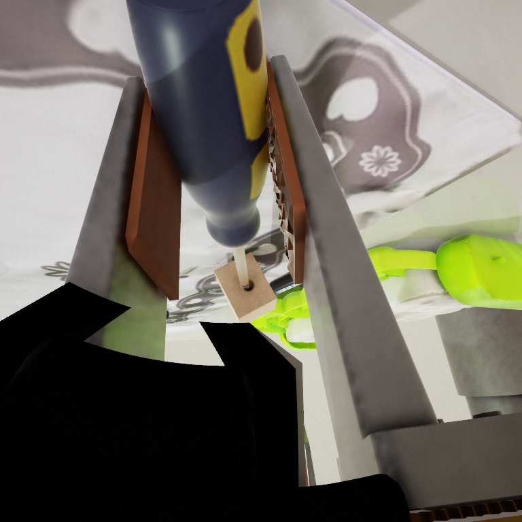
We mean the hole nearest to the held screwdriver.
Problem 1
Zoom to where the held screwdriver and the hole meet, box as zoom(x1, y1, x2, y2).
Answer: zoom(210, 230, 310, 330)
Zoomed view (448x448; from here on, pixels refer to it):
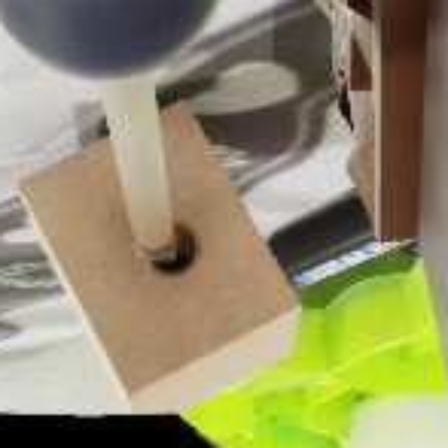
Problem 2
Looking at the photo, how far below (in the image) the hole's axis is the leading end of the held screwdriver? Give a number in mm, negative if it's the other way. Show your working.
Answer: Leading end at (158, 258), hole at (171, 248)
Gap along the axis ≈ 0.7 mm
Pushed straight in, it lands at (158, 259)
Its miss has a component of 11.5 px down in the image
Scale that way ≈ 5.95 px/mm
Offset = 11.5 / 5.95 = 1.9 mm
Answer: 1.9
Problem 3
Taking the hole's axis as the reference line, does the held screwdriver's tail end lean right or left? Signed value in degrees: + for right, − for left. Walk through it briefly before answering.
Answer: Leading end at (158, 258)
50 mm back along its center line: (141, 162)
If it were straight, that would be at (145, 163)
The difference has a component of 4.1 px left
At about 7.65 px/mm, that's 4.1 / 7.65 = 0.5 mm
Its tail end leans asin(0.5 / 50) = 1° that way, so its leading end points right
Answer: -1
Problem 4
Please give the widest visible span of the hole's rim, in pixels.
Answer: 49 px
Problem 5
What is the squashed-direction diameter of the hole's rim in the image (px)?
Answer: 47 px
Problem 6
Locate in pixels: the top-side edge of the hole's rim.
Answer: (171, 224)
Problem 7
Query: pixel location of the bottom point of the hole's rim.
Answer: (170, 272)
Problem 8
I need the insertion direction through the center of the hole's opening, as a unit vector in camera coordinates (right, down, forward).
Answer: [-0.01, 0.33, 0.95]
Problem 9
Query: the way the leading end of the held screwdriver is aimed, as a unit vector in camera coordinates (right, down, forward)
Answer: [0.00, 0.33, 0.95]
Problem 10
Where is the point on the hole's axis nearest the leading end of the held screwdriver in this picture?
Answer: (171, 247)
